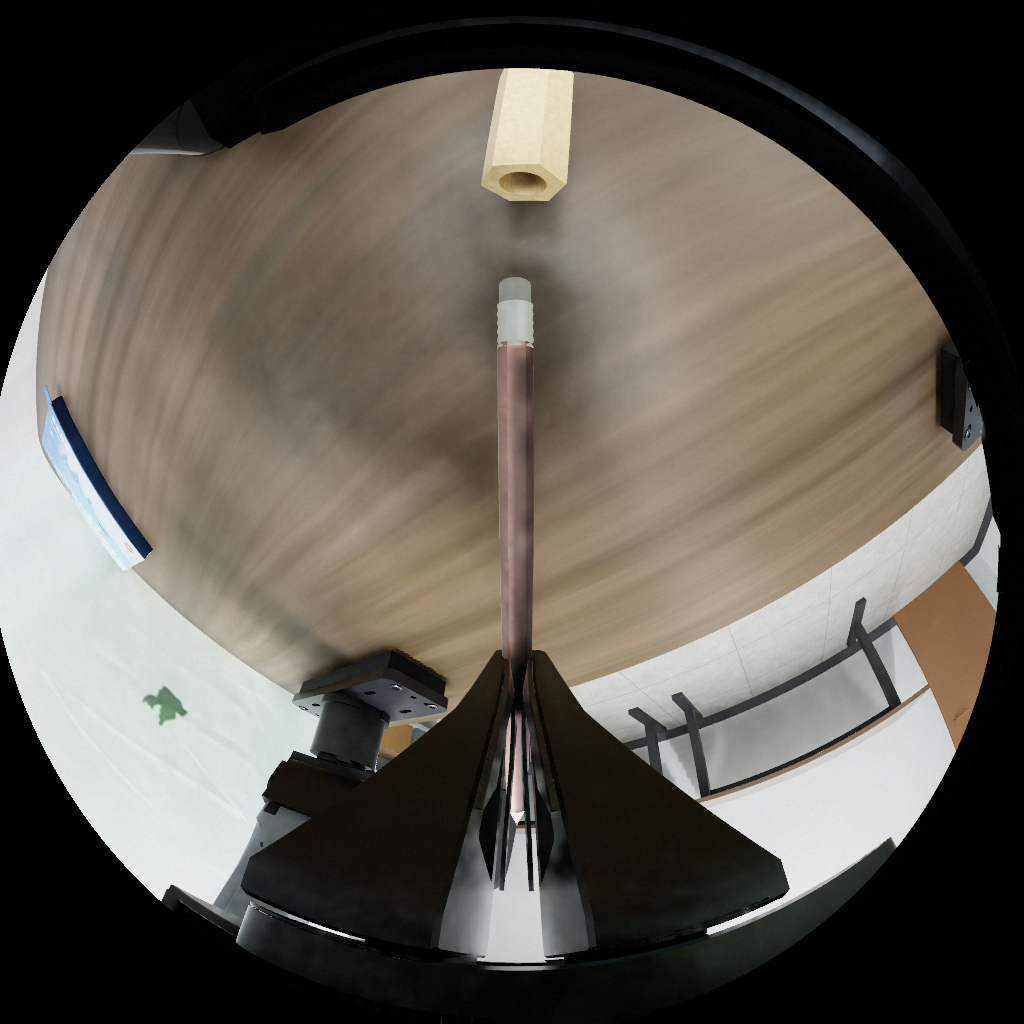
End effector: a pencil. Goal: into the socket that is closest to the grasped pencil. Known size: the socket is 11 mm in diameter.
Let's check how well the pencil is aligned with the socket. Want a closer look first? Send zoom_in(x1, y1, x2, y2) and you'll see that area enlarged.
zoom_in(410, 150, 710, 450)
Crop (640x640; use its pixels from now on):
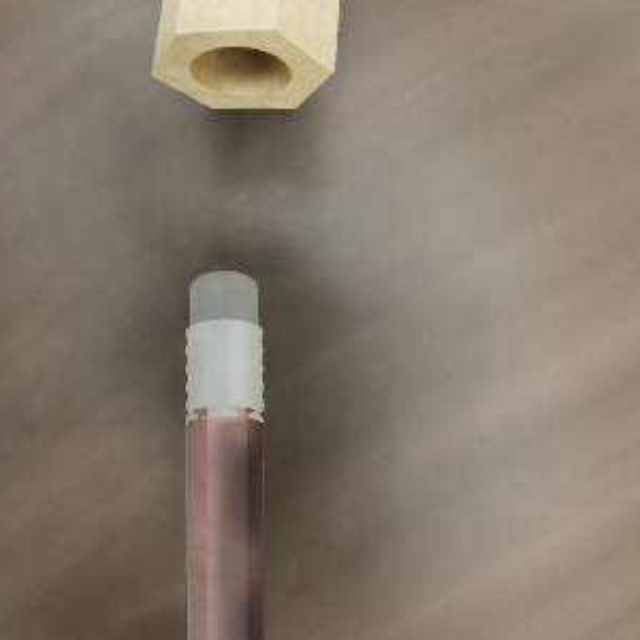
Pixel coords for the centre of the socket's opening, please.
(240,72)
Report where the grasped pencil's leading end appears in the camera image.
(223,280)
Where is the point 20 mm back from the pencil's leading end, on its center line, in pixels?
(225,462)
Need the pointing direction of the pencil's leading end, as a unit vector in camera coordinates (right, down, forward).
[-0.01, -0.97, -0.23]
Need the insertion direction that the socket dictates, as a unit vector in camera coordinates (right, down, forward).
[0.09, -0.94, -0.32]
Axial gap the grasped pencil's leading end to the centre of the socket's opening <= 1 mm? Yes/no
no
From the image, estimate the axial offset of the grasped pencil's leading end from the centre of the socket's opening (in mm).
26.9
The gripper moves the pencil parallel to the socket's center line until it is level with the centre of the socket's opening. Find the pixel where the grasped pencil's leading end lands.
(246,72)
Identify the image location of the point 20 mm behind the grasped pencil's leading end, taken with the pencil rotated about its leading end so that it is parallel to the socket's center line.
(206,464)
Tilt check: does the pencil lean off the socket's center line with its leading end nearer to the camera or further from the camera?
further
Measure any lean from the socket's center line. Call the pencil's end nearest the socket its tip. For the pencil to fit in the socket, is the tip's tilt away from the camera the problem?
Yes
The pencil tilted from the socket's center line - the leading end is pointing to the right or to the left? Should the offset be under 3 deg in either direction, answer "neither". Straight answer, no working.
left
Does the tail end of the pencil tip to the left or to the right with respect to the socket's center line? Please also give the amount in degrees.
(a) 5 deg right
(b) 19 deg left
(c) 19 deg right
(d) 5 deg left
a
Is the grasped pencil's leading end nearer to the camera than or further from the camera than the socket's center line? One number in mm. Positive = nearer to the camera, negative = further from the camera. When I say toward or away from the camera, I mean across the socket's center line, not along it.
0.1
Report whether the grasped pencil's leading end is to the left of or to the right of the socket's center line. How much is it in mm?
0.6 mm right
